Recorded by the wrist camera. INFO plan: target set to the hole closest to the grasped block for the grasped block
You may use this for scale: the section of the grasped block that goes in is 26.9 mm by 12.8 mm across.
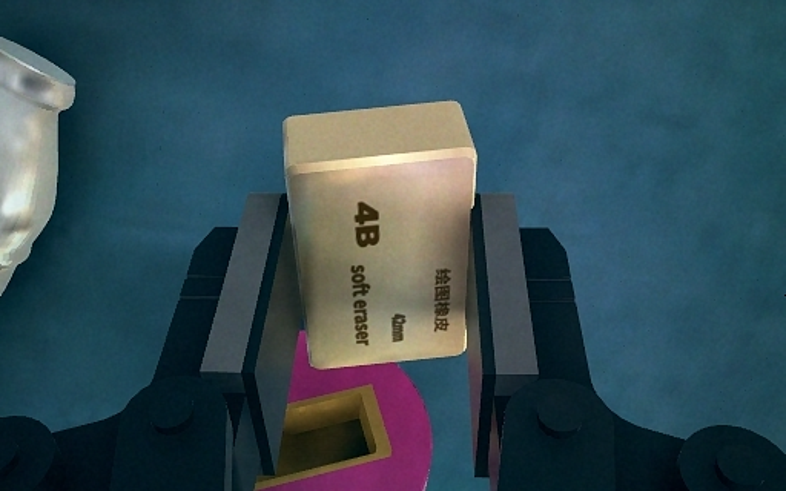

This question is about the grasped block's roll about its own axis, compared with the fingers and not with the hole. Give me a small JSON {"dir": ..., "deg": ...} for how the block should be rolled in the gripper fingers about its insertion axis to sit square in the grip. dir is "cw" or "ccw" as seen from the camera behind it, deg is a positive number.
{"dir": "cw", "deg": 9}

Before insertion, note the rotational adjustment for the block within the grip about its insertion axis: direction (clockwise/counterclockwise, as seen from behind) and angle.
Clockwise, 9°

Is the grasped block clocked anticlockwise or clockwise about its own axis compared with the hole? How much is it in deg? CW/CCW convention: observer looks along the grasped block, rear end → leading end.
clockwise, 9°

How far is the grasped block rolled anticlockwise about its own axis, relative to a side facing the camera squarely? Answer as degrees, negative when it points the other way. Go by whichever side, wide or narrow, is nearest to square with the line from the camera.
4

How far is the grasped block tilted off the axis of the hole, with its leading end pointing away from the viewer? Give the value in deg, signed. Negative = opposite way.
-10

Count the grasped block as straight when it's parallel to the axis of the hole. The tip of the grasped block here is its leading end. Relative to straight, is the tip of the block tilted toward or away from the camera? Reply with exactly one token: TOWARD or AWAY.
TOWARD

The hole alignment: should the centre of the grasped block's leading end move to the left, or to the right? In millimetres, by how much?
left, 16 mm

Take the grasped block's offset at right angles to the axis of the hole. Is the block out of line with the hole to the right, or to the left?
right

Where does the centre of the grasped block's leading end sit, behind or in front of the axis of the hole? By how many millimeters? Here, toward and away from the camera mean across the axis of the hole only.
in front, 3 mm

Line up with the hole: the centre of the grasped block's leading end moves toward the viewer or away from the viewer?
away
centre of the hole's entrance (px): (305,437)
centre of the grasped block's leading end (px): (385,338)
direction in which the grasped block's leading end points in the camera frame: [0.03, 0.74, 0.67]
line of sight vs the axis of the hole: 25°
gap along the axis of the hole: 46 mm
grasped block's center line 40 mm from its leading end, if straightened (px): (397,187)
